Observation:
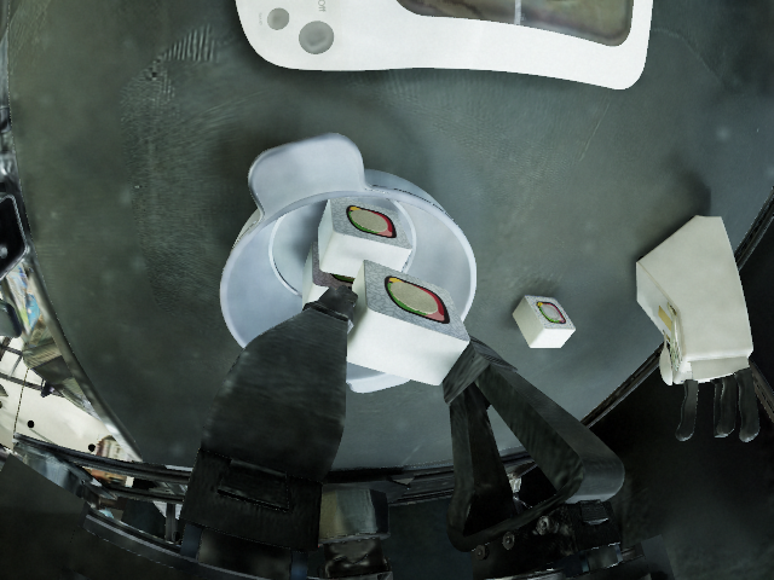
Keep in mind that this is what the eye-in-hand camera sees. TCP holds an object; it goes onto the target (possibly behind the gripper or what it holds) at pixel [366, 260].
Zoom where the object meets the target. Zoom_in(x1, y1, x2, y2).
zoom_in(240, 170, 530, 460)
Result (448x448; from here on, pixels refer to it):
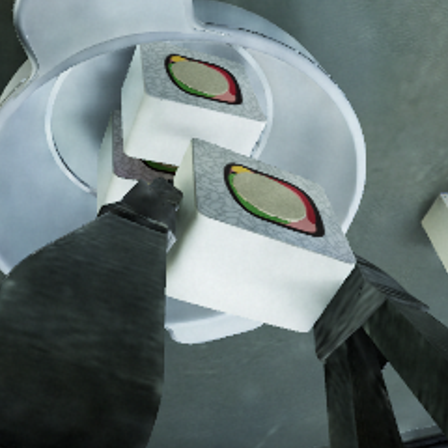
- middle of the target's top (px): [195, 139]
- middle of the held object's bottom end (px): [222, 193]
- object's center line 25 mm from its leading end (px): [230, 241]
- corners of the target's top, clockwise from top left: [146, 95], [265, 123], [237, 177], [125, 157]
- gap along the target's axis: 7.2 mm
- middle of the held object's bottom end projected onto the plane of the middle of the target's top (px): [218, 177]
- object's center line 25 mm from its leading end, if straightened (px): [239, 257]
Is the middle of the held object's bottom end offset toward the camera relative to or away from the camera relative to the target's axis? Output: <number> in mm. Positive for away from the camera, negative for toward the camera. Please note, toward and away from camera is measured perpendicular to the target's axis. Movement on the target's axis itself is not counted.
16.7
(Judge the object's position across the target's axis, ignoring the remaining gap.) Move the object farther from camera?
No
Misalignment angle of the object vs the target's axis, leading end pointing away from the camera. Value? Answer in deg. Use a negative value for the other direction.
15
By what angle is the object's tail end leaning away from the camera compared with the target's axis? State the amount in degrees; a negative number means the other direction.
-15
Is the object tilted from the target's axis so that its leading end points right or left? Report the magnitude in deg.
3° right
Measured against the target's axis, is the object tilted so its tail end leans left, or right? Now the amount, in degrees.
3° left
